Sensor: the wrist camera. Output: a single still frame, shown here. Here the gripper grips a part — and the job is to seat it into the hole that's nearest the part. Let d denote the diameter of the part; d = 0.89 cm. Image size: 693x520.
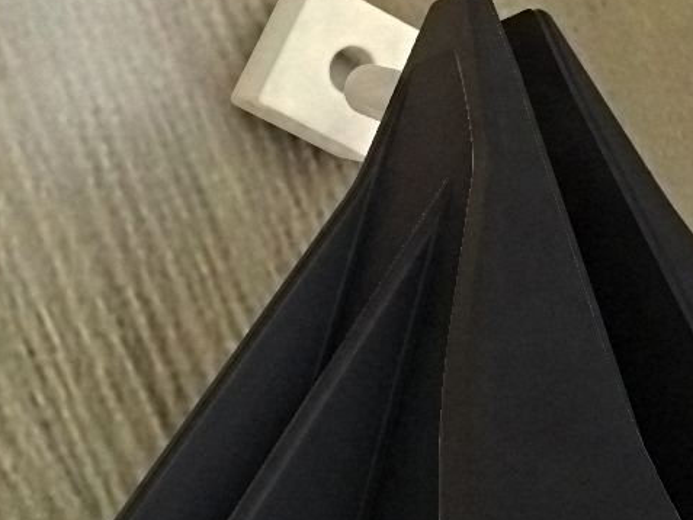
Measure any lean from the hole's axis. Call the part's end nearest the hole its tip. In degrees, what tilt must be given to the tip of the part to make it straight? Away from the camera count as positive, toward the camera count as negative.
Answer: -2.5°
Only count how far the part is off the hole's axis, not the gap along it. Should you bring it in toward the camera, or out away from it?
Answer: Out away from it
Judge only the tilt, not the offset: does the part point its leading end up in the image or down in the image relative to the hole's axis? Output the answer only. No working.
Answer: Up
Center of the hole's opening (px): (353, 70)
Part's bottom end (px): (367, 89)
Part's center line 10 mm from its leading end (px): (386, 94)
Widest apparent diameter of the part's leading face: 51 px
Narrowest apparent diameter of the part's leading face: 48 px
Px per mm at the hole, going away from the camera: 4.6
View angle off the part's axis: 18.5°
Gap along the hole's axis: 27 mm
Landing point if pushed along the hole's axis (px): (321, 90)
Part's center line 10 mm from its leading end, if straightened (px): (388, 88)
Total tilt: 6.1°
